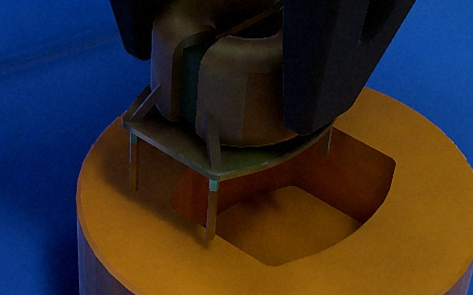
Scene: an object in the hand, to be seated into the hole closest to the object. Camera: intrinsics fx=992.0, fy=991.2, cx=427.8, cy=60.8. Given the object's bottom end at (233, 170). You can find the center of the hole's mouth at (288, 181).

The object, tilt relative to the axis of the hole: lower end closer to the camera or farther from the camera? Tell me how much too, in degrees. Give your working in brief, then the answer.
If it were straight, the object would be seen about 50° from end-on
It's seen about 51° from end-on
Its top leans 51 - 50 = 1° farther from the camera, so its lower end points closer to the camera
Answer: Closer, 1 degree
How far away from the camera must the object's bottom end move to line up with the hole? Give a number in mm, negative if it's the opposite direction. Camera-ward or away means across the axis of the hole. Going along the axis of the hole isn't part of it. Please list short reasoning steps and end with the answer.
Lower end at (233, 170), hole at (288, 181)
Gap along the axis ≈ 2.0 mm
Pushed straight in, it lands at (232, 180)
Its miss has a component of 3.4 px closer to the camera
Scale that way ≈ 4.01 px/mm
Offset = 3.4 / 4.01 = 0.8 mm
Answer: 0.8
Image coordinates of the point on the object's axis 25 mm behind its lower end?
(245, 39)
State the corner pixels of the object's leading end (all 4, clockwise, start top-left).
(126, 189), (252, 111), (329, 153), (210, 242)
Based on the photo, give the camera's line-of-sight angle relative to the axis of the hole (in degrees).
50 degrees
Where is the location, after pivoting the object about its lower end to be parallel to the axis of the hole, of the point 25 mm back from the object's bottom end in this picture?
(243, 40)
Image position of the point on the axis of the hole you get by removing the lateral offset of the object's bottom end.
(289, 171)
